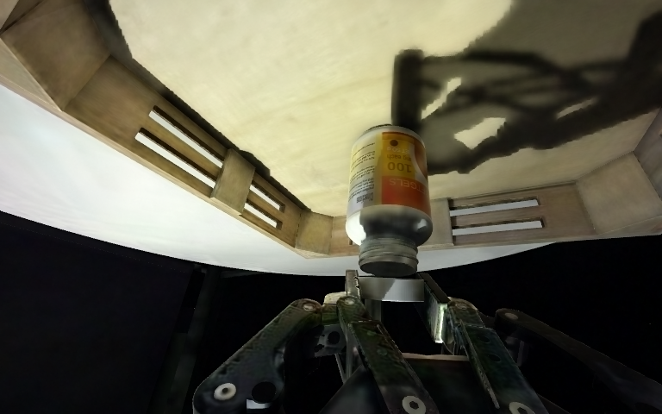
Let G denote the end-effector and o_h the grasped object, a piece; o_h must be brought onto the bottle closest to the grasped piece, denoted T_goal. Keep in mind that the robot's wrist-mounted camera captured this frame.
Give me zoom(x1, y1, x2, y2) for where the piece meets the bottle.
zoom(330, 230, 430, 330)
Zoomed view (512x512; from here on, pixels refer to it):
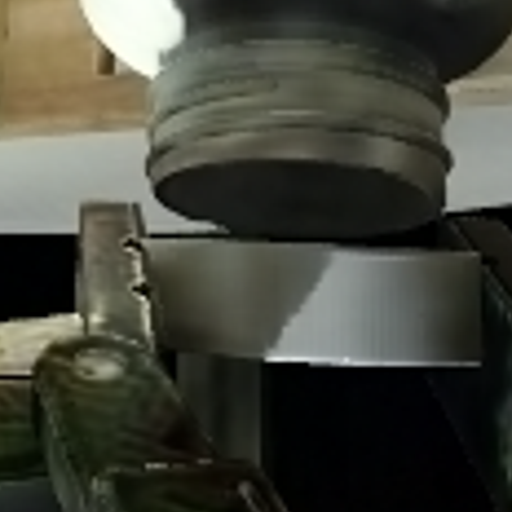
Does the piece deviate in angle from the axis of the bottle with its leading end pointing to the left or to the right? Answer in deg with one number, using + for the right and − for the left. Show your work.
Leading end at [298, 245]
10 mm back along its center line: [299, 336]
If it were straight, that would be at [299, 335]
The difference has a component of 0.7 px to the right
At about 9.07 px/mm, that's 0.7 / 9.07 = 0.1 mm
Its back end leans asin(0.1 / 10) = 1° that way, so its leading end points to the left
Answer: -1
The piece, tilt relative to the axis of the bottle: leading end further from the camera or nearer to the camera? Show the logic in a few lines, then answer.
If it were straight, the piece would be seen about 76° from end-on
It's seen about 89° from end-on
Its back end leans 89 - 76 = 13° further from the camera, so its leading end points nearer to the camera
Answer: nearer
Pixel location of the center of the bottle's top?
[295, 201]
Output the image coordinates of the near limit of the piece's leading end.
[299, 243]
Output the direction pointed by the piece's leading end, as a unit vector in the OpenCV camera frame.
[0.04, -0.96, 0.27]
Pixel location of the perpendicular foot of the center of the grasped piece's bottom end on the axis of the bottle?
[296, 252]
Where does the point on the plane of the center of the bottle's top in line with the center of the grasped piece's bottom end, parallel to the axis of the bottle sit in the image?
[298, 194]
